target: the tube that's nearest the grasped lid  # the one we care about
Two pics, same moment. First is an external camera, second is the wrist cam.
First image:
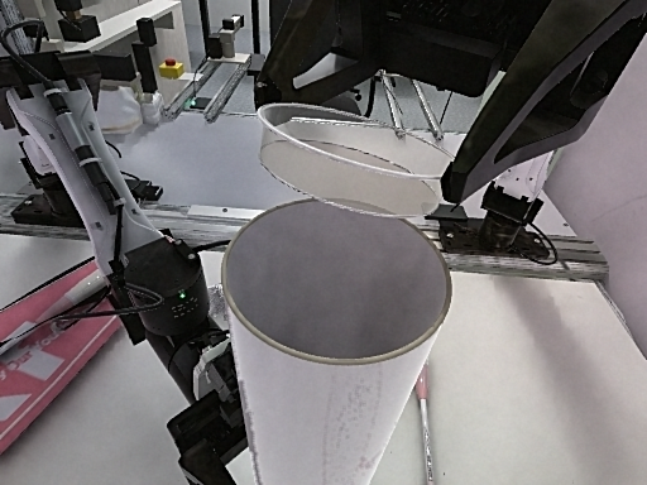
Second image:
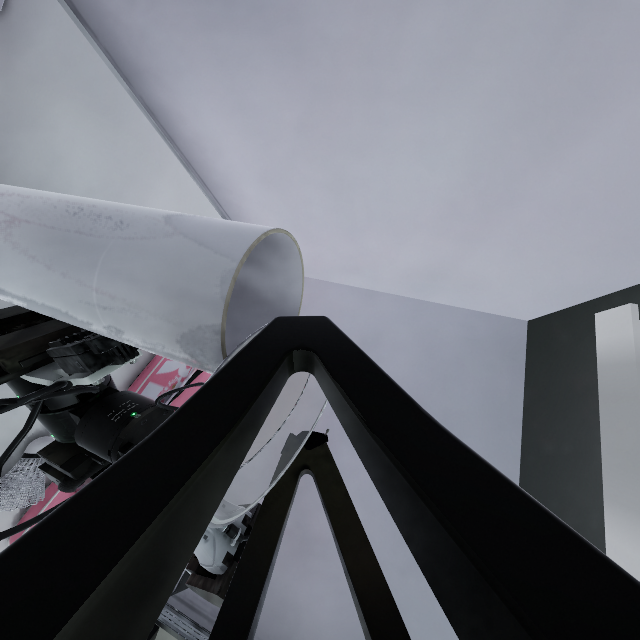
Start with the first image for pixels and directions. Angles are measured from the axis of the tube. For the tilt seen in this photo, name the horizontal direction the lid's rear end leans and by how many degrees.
Right, 9°
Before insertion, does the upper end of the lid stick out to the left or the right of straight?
right
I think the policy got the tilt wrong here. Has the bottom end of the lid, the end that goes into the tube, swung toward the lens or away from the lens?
toward
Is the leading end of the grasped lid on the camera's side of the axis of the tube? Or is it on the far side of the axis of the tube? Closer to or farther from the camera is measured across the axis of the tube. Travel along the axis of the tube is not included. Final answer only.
far side
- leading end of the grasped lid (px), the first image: (350, 173)
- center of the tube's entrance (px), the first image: (337, 261)
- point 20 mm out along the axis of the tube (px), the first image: (345, 205)
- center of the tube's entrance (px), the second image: (275, 310)
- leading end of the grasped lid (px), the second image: (268, 393)
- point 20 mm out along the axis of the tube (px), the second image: (319, 321)
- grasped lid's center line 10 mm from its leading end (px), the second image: (289, 408)
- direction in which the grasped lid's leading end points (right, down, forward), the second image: [-0.83, -0.36, 0.42]
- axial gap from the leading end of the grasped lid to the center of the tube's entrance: 0.0103 m
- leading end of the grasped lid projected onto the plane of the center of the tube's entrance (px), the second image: (244, 385)
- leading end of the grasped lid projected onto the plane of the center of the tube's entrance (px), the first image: (346, 198)
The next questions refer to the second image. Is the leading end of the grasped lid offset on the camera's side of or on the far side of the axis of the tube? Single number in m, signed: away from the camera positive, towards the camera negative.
-0.0048
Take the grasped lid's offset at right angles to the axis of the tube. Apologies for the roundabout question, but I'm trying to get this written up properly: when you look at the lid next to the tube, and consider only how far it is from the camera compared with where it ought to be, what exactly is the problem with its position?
It's too close to the camera
